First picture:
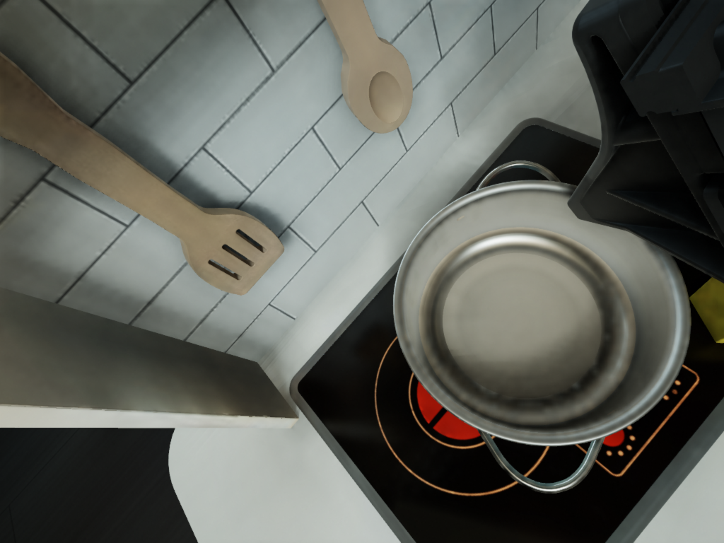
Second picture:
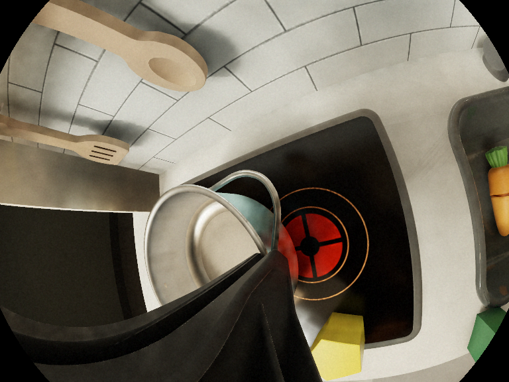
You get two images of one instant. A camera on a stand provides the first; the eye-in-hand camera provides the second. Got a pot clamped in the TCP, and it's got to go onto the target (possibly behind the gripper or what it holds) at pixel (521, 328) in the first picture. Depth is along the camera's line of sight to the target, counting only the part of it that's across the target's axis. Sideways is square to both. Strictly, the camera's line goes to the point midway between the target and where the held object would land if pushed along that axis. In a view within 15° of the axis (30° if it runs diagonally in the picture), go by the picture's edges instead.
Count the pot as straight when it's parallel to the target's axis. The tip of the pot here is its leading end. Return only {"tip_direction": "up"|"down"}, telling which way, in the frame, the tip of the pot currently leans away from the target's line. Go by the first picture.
{"tip_direction": "up"}

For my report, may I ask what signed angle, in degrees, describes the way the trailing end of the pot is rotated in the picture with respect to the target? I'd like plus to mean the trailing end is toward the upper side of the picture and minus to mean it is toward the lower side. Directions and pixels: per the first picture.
-5°

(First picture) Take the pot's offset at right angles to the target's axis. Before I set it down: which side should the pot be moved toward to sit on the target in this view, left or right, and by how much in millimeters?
Right, 2.3 millimeters

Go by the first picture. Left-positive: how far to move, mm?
-2.3 mm

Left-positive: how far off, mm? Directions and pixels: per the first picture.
2.3 mm

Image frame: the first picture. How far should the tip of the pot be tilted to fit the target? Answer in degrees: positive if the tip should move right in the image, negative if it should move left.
+4°

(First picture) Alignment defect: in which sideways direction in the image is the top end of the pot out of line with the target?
Right

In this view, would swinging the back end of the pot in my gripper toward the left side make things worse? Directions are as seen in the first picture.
No
